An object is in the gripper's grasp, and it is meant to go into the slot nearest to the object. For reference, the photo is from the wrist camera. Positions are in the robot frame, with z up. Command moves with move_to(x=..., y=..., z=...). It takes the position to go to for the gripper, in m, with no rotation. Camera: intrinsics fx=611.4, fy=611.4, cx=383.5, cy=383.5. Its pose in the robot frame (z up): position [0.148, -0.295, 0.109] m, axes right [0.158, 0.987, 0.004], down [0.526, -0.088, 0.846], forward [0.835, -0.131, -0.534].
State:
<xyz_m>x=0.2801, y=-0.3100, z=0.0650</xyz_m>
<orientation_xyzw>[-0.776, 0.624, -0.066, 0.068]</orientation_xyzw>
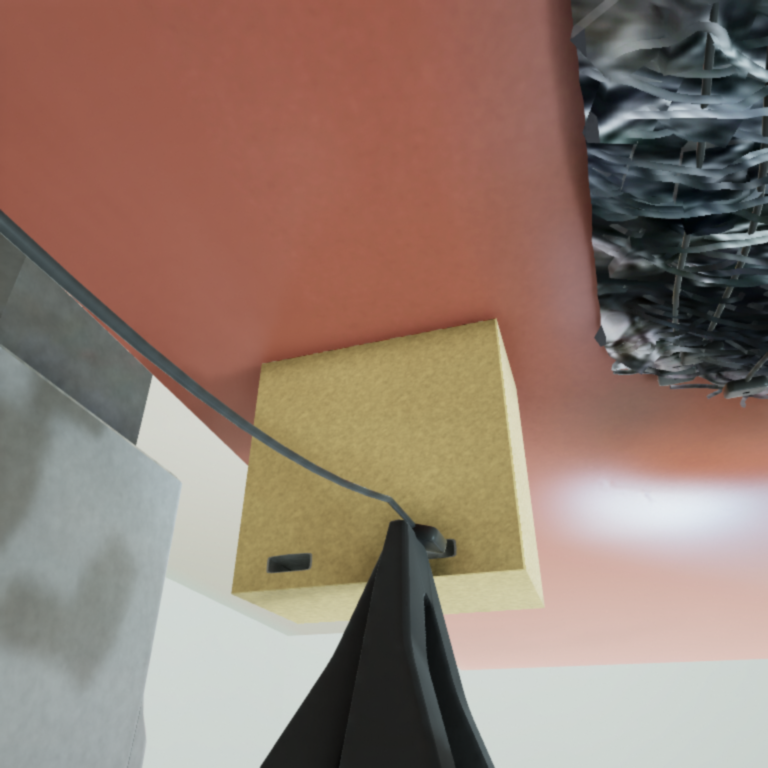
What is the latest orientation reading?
[-0.776, 0.624, -0.066, 0.068]
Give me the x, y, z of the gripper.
x=0.2801, y=-0.3100, z=0.0650
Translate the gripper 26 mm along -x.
move_to(x=0.2541, y=-0.3100, z=0.0650)
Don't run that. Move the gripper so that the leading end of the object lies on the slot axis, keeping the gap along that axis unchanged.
move_to(x=0.2801, y=-0.3099, z=0.0651)
